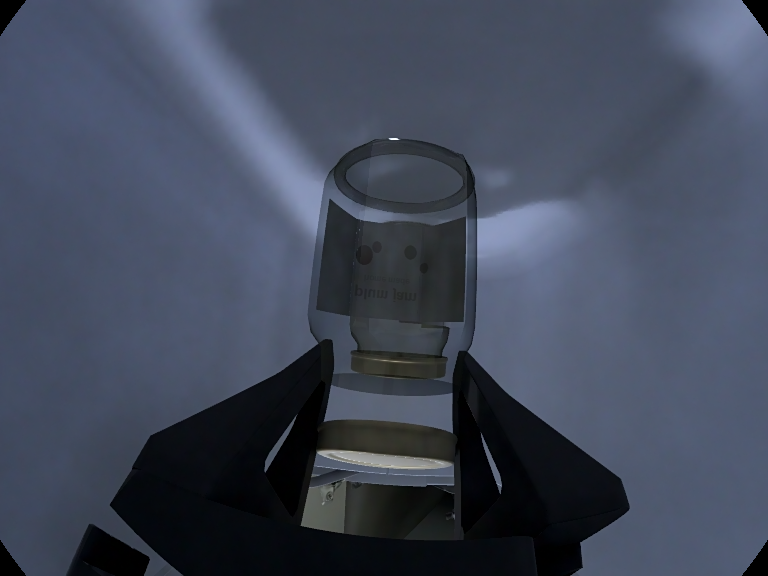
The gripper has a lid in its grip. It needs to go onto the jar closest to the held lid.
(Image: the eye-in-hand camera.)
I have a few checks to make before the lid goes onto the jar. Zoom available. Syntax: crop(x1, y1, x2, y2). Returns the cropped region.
crop(250, 310, 480, 540)
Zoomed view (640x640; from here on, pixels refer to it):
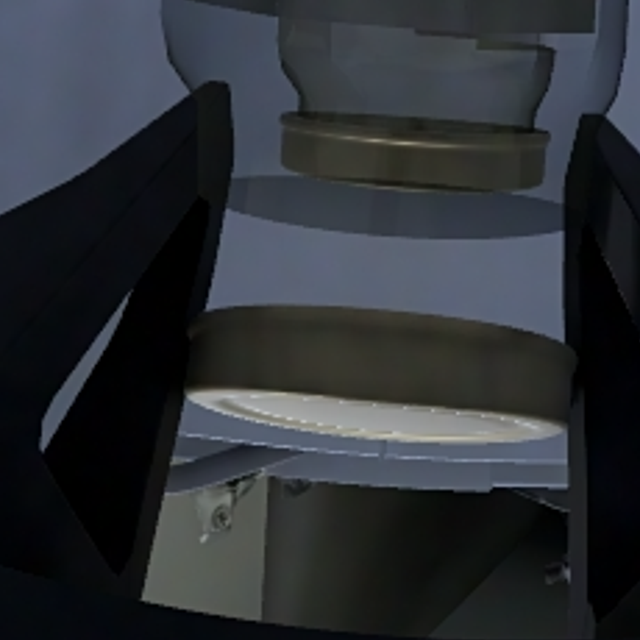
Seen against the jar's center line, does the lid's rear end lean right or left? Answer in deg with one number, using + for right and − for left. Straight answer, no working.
-0.8
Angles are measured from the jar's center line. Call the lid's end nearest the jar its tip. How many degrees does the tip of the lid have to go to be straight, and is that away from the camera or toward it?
28.3°, toward the camera
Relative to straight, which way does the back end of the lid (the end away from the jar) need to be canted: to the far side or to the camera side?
Far side
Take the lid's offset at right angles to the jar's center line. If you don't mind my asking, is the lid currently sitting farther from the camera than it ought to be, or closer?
farther
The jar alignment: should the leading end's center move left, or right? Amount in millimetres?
0.3 mm left
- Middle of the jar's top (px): (391,202)
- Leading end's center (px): (382,350)
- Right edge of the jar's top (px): (583,212)
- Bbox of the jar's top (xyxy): [195, 175, 585, 239]
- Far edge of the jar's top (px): (393,180)
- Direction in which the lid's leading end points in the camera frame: [0.09, -0.79, 0.60]
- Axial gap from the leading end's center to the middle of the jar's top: 21.2 mm
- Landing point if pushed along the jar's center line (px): (395,186)
